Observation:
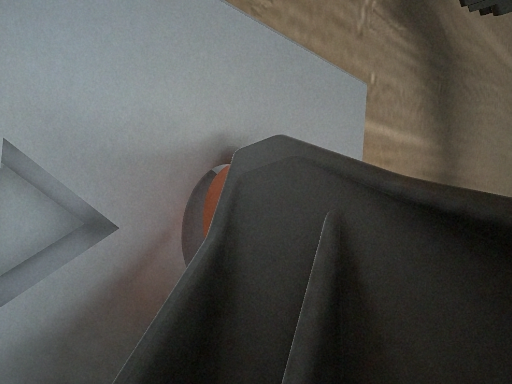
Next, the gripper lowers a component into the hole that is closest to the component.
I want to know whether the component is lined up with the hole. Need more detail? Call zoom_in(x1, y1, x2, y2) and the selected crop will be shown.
zoom_in(120, 80, 380, 340)
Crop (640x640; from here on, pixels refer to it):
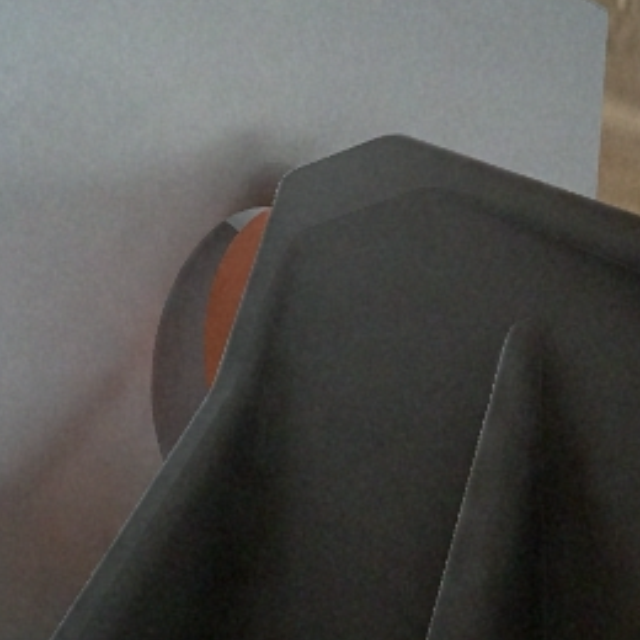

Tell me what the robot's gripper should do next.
Tilt the component's tail end 3° down in the image, pivoting on its leading end. Shift the component 3 mm down in the image and 1 mm closer to the camera. Then push it straight in.

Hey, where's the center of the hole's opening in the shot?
(265, 368)

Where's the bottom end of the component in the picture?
(300, 342)

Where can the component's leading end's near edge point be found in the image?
(203, 331)

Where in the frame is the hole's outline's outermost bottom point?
(248, 530)

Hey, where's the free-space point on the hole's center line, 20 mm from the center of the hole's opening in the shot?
(443, 387)

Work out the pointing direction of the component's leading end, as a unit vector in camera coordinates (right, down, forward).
[-0.80, 0.02, 0.60]

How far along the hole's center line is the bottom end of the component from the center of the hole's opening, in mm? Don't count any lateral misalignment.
3 mm

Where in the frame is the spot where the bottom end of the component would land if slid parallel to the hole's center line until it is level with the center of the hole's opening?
(277, 340)
